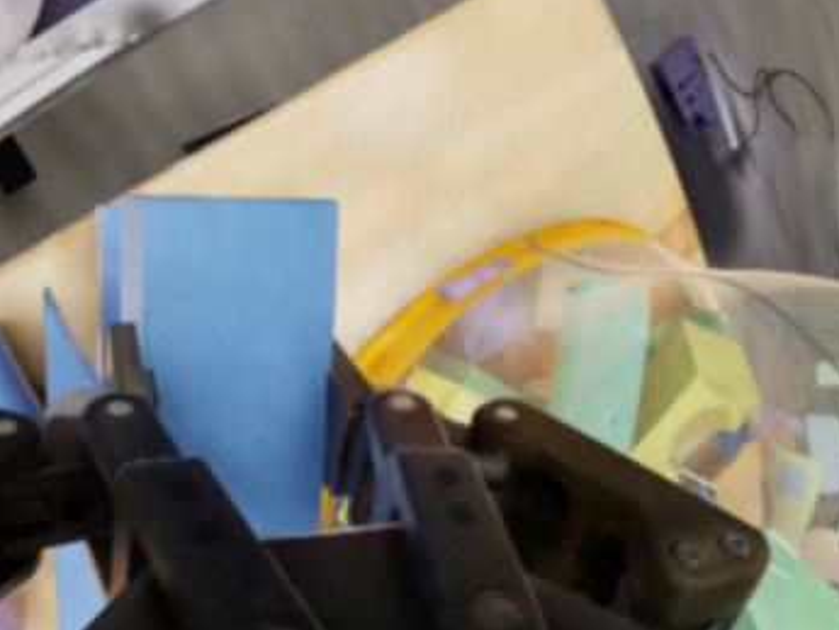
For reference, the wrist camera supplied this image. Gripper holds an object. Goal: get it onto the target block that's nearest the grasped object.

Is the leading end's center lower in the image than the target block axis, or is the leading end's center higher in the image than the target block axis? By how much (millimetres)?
Higher, 3 mm
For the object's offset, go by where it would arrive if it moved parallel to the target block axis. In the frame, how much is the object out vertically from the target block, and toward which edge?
3 mm, toward the top edge
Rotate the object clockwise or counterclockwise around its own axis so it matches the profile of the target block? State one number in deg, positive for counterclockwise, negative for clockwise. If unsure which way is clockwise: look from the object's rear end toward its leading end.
1
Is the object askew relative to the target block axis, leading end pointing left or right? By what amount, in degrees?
Right, 2 degrees
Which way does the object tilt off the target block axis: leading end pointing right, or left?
Right
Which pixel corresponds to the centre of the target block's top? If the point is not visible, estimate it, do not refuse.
(151, 306)
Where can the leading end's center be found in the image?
(185, 329)
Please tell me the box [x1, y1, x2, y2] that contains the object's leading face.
[118, 194, 252, 457]
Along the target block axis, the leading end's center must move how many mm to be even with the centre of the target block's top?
Can't tell exactly from nearly end-on: about 65 to 94 mm. A side view would help.
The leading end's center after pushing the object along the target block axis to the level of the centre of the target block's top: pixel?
(152, 298)
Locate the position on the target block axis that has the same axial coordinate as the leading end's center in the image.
(184, 340)
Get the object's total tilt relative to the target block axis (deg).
2 degrees
